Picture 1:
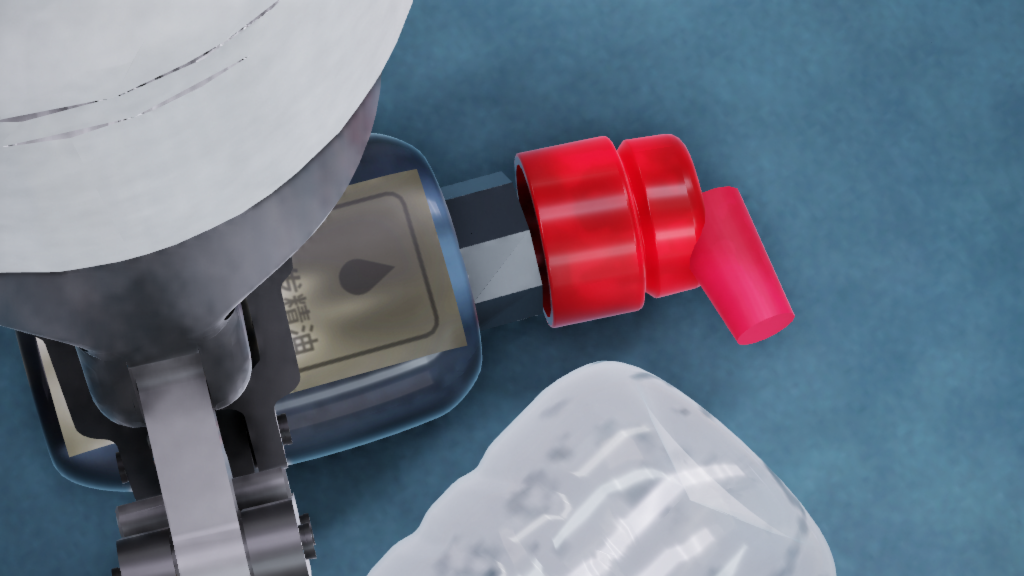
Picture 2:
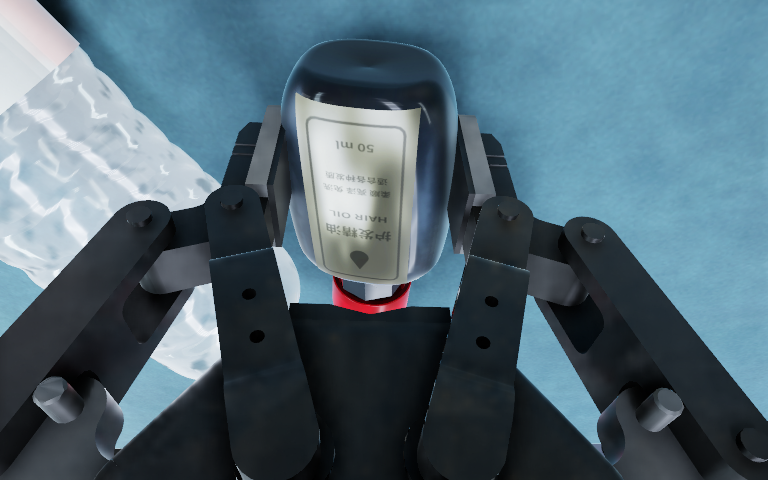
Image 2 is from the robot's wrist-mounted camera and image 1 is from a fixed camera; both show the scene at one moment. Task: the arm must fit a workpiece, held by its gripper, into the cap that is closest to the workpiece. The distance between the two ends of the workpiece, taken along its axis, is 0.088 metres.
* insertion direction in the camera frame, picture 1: [0.98, -0.20, 0.09]
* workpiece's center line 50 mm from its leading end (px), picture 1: (245, 317)
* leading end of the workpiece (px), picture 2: (371, 273)

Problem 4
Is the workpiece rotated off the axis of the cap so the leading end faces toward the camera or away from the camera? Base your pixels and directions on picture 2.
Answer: away

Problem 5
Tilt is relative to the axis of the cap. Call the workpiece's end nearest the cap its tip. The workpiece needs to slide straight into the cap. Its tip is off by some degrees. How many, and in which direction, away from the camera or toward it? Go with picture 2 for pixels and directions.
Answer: 2 degrees, away from the camera.
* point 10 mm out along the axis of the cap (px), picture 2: (374, 256)
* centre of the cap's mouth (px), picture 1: (533, 241)
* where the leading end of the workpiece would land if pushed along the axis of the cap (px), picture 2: (371, 276)
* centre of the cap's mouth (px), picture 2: (372, 272)
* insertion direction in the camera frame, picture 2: [-0.09, 0.67, 0.74]
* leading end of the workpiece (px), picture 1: (522, 242)
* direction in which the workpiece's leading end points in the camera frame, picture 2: [-0.01, 0.65, 0.76]

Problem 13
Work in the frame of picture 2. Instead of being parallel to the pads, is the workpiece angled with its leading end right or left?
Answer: right
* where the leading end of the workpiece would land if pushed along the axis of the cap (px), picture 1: (534, 239)
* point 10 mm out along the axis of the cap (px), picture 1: (478, 252)

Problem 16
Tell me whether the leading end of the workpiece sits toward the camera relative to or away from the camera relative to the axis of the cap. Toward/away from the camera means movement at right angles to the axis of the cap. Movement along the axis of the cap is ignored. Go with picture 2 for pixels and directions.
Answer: toward

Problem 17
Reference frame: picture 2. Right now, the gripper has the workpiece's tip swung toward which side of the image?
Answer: Right

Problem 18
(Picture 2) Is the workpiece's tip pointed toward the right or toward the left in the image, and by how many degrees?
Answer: Toward the right, 4°

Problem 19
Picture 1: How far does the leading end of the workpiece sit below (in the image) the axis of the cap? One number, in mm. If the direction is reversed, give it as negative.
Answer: 0
